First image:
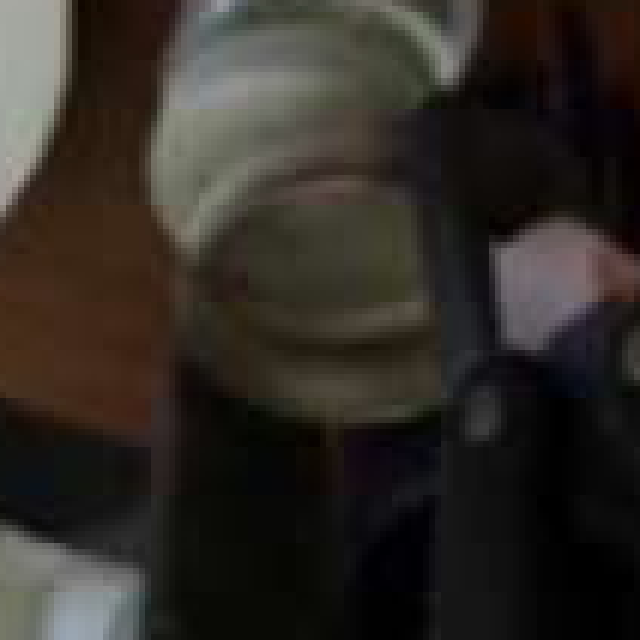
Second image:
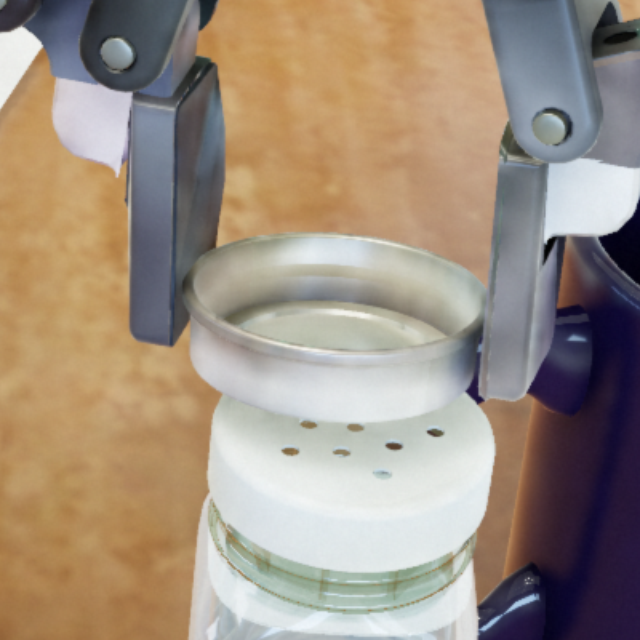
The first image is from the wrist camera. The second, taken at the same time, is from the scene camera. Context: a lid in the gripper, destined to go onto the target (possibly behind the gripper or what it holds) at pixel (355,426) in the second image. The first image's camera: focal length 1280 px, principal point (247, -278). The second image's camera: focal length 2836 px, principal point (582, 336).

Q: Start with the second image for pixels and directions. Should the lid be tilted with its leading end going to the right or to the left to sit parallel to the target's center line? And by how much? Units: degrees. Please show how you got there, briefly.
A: Leading end at (332, 362)
10 mm back along its center line: (337, 298)
If it were straight, that would be at (339, 304)
The difference has a component of 2.4 px to the left
At about 7.1 px/mm, that's 2.4 / 7.1 = 0.3 mm
Its rear end leans asin(0.3 / 10) = 2° that way, so its leading end points to the right
So: 2° left
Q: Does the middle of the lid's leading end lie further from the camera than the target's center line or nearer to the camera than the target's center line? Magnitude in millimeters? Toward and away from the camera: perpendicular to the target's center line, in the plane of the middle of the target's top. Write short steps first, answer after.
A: The second image: leading end at (332, 362), target at (355, 426)
The first image: leading end at (348, 232), target at (295, 197)
Let g be the gap along the axis, d the offset away from the second image's camera, and s the offset to the right in the second image
s ≈ -4.3 mm
In the second image it looks 8.7 mm out along the axis: 0.81 g + 0.58 d = 8.7
In the first image it looks 7.2 mm across the axis (right is positive): 0.94 d - 0.35 s = 7.2
Solving: g = 6.4 mm, d = 6.1 mm
So: 6.1 mm further
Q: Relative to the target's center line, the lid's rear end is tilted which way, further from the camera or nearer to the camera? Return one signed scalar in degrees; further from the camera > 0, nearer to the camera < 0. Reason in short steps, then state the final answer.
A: Leading end at (332, 362)
10 mm back along its center line: (337, 298)
If it were straight, that would be at (339, 304)
The difference has a component of 6.8 px further from the camera
At about 3.87 px/mm, that's 6.8 / 3.87 = 1.8 mm
Its rear end leans asin(1.8 / 10) = 10° that way, so its leading end points nearer to the camera
So: +10
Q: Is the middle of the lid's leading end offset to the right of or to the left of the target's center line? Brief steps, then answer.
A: Leading end at (332, 362), target at (355, 426)
Gap along the axis ≈ 6.3 mm
Pushed straight on, it lands at (328, 398)
Its miss has a component of 30.3 px to the left
Scale that way ≈ 6.99 px/mm
Offset = 30.3 / 6.99 = 4.3 mm
So: Left
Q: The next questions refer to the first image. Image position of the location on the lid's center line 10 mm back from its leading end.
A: (357, 301)
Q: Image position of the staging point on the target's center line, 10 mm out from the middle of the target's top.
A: (287, 257)
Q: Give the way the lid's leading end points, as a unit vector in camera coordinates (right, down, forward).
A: [-0.04, -0.47, 0.88]
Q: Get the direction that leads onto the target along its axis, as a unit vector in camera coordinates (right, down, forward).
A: [0.13, -0.42, 0.90]
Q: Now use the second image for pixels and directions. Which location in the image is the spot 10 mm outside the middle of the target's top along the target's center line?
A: (362, 368)
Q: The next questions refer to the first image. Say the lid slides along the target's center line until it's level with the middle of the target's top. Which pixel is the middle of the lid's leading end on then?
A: (351, 195)
